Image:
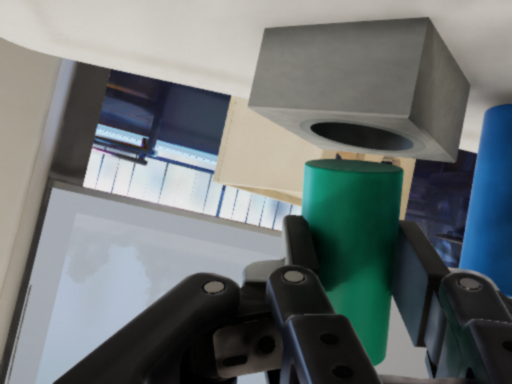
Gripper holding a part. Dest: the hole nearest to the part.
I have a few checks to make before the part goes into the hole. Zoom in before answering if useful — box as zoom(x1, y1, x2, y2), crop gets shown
zoom(222, 70, 512, 360)
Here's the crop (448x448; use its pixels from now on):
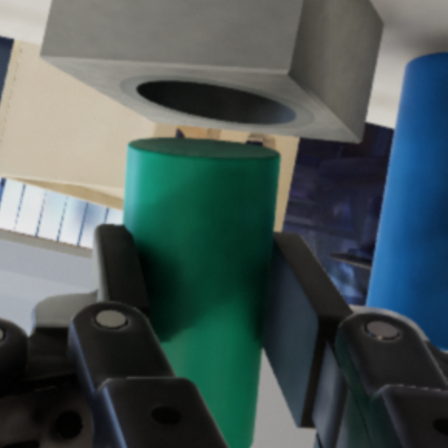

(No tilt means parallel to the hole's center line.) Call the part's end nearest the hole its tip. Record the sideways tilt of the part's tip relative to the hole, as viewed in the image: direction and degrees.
Left, 7°

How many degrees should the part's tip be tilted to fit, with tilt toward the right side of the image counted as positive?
7°

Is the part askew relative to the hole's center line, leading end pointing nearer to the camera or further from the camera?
nearer

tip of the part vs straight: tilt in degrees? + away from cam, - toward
-16°

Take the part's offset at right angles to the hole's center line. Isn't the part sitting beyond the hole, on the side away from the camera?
Yes

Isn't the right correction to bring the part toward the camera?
Yes

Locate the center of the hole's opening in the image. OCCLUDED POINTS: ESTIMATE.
(214, 103)

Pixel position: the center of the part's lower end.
(203, 146)

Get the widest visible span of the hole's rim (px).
162

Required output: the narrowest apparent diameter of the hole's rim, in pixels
34

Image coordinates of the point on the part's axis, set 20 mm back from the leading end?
(195, 246)

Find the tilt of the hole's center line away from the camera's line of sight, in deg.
78

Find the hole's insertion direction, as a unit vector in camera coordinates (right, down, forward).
[0.21, -0.97, 0.07]

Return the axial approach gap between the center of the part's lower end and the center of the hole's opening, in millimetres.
8

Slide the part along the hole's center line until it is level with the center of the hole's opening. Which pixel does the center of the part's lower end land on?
(211, 105)

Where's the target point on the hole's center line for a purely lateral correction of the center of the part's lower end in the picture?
(206, 145)
